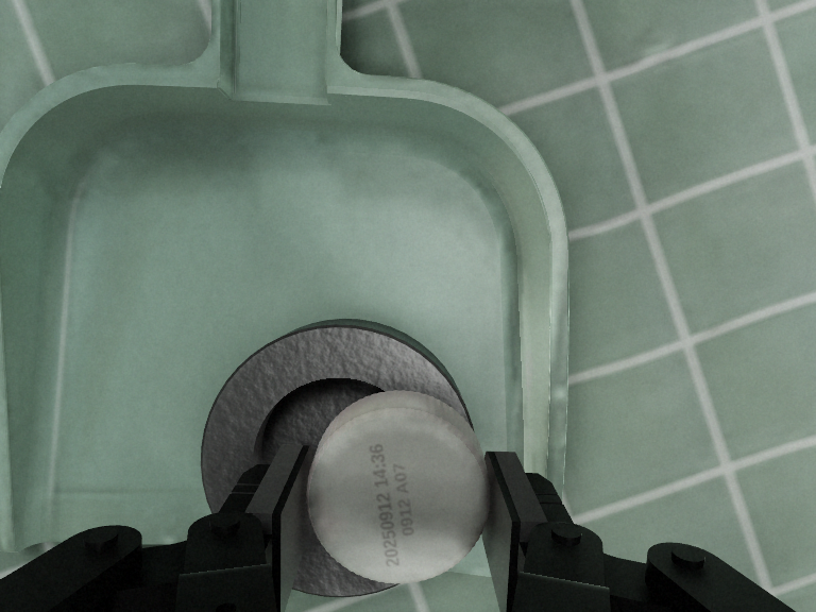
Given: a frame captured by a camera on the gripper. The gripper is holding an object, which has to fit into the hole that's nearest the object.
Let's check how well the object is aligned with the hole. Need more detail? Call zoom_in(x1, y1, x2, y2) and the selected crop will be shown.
zoom_in(200, 122, 690, 612)
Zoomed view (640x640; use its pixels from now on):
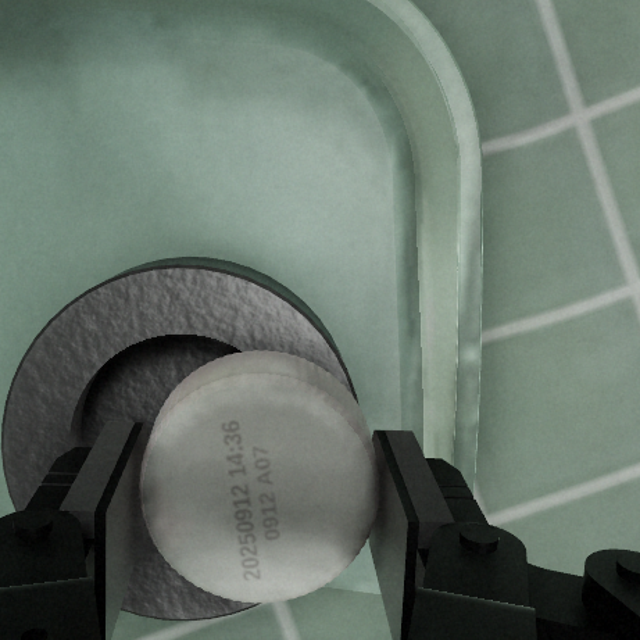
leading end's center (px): (261, 457)
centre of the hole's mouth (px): (181, 445)
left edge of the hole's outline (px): (71, 423)
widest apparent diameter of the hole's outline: 226 px
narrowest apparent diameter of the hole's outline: 220 px
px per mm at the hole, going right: 5.3
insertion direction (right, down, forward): [0.00, -0.06, 1.00]
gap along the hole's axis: 3 mm
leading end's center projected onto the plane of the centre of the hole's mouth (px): (261, 452)
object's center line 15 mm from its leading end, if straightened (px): (259, 485)

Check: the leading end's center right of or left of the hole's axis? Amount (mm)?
right, 15 mm

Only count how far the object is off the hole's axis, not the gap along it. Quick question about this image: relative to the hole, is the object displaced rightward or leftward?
It's displaced rightward.

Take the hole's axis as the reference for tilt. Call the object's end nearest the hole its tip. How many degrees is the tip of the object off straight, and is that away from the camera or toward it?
5°, toward the camera

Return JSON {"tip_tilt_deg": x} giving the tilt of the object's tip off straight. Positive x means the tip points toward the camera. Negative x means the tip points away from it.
{"tip_tilt_deg": 5}
